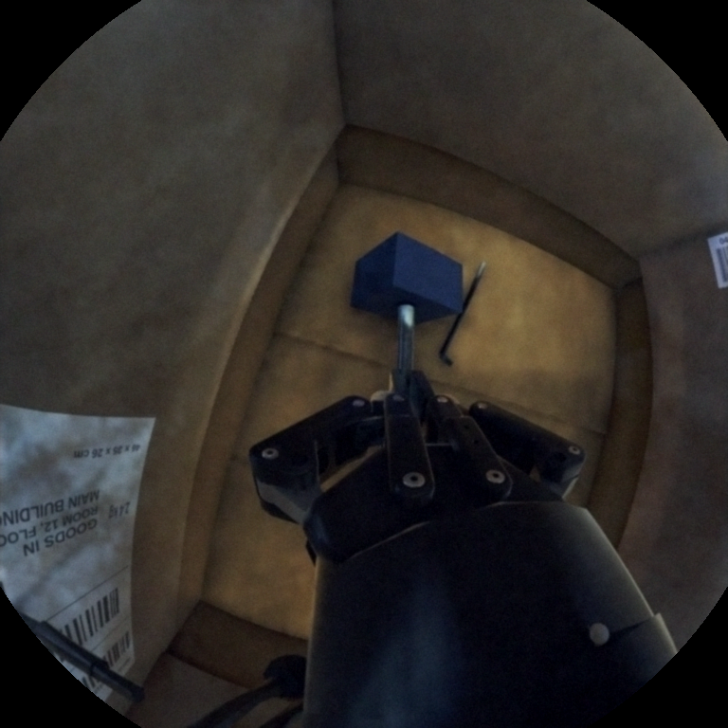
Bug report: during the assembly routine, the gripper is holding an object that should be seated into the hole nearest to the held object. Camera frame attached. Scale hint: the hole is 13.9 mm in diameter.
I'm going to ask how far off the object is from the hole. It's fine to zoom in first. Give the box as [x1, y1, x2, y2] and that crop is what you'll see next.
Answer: [350, 290, 450, 390]
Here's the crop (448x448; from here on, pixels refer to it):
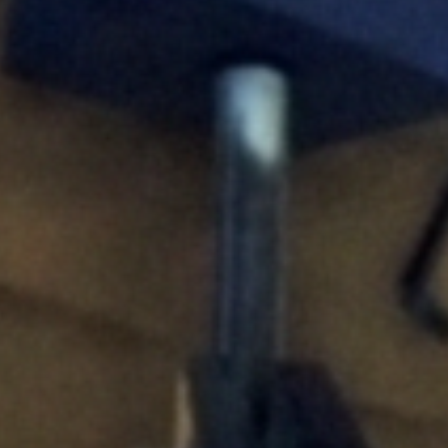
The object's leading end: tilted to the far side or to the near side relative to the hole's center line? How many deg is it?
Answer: Far side, 0.2°
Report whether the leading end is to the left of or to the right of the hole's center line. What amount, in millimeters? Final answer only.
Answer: Left, 0.1 mm
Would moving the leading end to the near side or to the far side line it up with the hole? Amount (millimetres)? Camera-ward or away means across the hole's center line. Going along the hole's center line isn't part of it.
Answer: Far side, 1.8 mm
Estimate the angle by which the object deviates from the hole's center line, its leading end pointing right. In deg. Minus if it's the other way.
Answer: -3.5
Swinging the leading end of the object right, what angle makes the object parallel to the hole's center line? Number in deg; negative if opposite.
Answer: 3.5
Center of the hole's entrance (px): (253, 67)
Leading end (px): (251, 78)
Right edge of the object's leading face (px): (285, 79)
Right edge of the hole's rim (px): (300, 71)
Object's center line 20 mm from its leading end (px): (249, 212)
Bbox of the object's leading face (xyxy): [217, 65, 285, 90]
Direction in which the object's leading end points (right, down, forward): [0.05, -0.99, 0.16]
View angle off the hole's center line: 69.3°
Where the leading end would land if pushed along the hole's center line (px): (252, 62)
